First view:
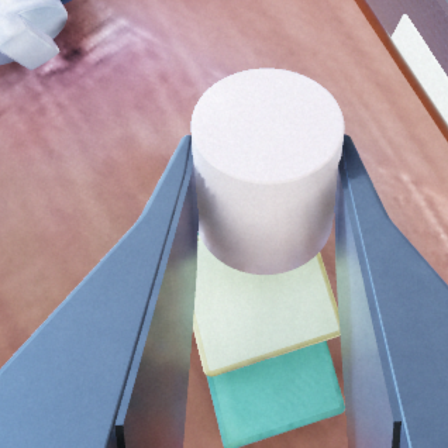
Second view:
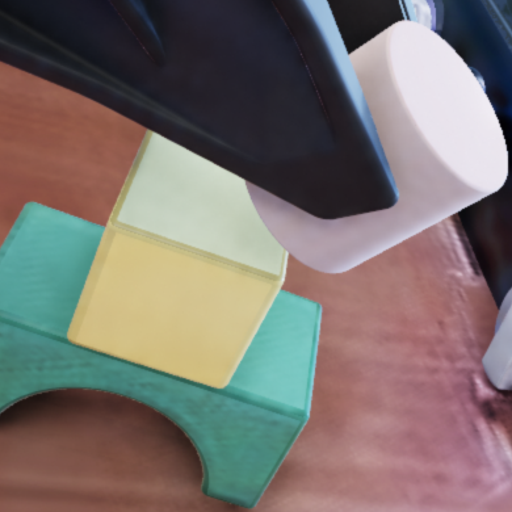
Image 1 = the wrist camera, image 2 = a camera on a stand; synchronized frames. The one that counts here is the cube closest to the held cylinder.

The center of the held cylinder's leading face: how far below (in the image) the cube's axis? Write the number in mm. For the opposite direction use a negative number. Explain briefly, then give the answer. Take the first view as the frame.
Bottom at (264, 216), cube at (257, 288)
Gap along the axis ≈ 10.6 mm
Pushed straight on, it lands at (263, 223)
Its miss has a component of 64.4 px toward the top of the picture
Scale that way ≈ 4.69 px/mm
Offset = 64.4 / 4.69 = 13.7 mm
Answer: -13.7

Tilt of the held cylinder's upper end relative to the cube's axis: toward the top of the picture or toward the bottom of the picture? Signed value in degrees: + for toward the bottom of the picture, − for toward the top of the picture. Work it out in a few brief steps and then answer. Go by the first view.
Bottom at (264, 216)
20 mm back along its center line: (267, 155)
If it were straight, that would be at (268, 199)
The difference has a component of 46.4 px toward the top of the picture
At about 5.19 px/mm, that's 46.4 / 5.19 = 8.9 mm
Its upper end leans asin(8.9 / 20) = 26° that way, so its bottom points toward the bottom of the picture
Answer: -26
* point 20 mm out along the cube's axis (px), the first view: (260, 279)
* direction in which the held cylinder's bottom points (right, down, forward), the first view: [-0.06, 0.73, 0.68]
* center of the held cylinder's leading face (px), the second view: (304, 192)
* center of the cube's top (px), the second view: (213, 193)
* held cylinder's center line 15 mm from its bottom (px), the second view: (374, 149)
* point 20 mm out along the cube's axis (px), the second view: (254, 101)
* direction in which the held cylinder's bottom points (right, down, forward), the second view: [-0.74, 0.47, 0.48]
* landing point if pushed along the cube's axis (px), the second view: (281, 238)

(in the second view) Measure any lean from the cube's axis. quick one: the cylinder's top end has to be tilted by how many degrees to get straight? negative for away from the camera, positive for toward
-4°

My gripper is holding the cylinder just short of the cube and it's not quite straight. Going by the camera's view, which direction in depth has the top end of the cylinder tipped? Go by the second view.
Toward the camera

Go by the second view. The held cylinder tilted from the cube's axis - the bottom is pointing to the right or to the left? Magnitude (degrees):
26 degrees left

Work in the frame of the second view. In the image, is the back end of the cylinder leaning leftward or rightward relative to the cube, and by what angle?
Rightward, 26°
